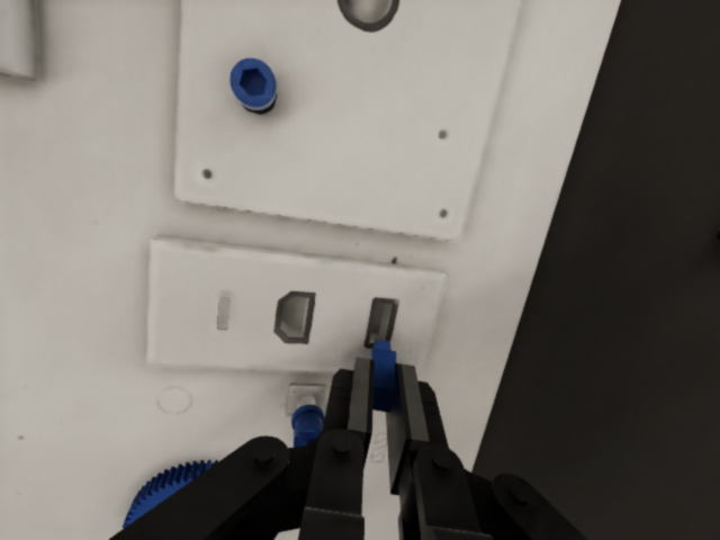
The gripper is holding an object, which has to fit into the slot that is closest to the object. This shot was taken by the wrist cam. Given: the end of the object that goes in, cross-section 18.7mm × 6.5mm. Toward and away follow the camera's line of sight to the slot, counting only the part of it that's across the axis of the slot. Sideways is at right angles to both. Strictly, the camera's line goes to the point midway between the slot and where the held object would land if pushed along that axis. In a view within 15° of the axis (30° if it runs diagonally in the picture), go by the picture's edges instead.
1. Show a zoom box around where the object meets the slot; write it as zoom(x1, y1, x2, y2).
zoom(310, 280, 450, 420)
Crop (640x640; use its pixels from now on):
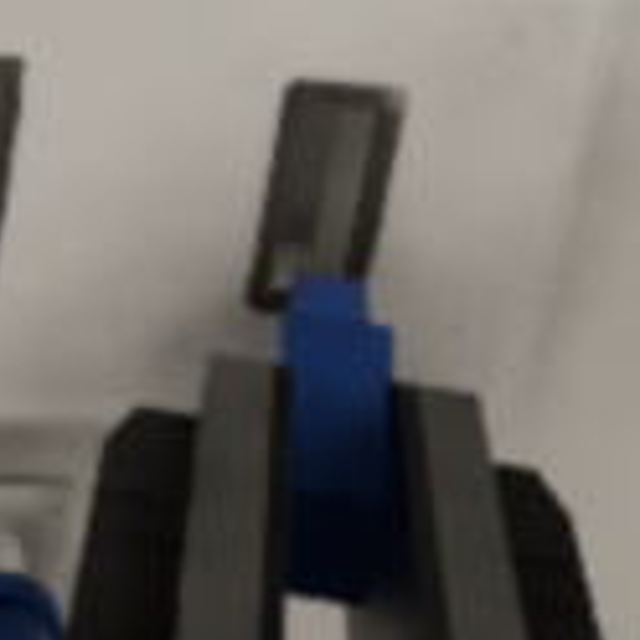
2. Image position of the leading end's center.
(312, 364)
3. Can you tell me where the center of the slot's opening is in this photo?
(325, 202)
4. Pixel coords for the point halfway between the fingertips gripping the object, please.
(320, 520)
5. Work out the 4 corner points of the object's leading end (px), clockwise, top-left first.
(296, 269), (366, 280), (328, 455), (260, 444)
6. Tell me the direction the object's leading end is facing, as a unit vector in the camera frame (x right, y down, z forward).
[0.02, -0.30, 0.96]
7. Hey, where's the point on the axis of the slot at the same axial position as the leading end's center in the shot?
(346, 237)
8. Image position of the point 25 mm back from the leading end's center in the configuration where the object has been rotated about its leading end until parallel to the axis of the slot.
(393, 532)
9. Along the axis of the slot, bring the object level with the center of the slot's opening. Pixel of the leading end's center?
(293, 323)
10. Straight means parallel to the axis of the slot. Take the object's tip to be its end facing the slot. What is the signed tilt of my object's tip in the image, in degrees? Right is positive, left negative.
12°
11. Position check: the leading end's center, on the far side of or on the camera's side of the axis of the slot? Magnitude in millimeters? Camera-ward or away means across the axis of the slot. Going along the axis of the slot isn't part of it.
Far side, 10.0 mm
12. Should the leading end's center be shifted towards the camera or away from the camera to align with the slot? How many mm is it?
Towards, 10.0 mm
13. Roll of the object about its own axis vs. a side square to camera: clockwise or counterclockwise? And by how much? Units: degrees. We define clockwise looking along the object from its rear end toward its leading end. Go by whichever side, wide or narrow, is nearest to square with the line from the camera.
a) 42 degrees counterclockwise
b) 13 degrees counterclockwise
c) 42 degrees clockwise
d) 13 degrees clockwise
d
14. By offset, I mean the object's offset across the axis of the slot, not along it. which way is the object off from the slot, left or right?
left
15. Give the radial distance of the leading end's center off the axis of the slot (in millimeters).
12.9 mm
